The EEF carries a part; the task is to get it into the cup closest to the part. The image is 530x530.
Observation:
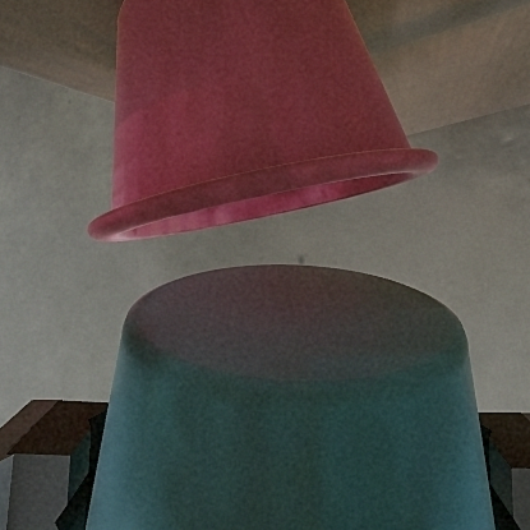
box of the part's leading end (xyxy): [124, 262, 466, 390]
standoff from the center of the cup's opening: 17.5 mm
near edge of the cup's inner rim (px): (267, 195)
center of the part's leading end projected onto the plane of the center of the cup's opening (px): (273, 204)
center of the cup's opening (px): (270, 208)

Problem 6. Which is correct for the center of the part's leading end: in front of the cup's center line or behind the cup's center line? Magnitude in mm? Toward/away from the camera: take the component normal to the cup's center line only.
Unclear from this view: probably between 26.0 mm in front and 7.0 mm in front. A closer look or another angle would help.
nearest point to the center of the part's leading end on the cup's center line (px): (287, 294)
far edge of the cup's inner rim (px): (272, 214)

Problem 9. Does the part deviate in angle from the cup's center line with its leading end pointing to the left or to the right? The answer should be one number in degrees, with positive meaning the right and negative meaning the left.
13

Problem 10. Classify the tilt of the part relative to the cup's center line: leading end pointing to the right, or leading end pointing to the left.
right
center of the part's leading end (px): (292, 302)

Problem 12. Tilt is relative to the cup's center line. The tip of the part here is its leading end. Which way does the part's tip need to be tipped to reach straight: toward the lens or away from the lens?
Away from the lens, by 10°.

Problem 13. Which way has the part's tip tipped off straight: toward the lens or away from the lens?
Toward the lens, by 10°.
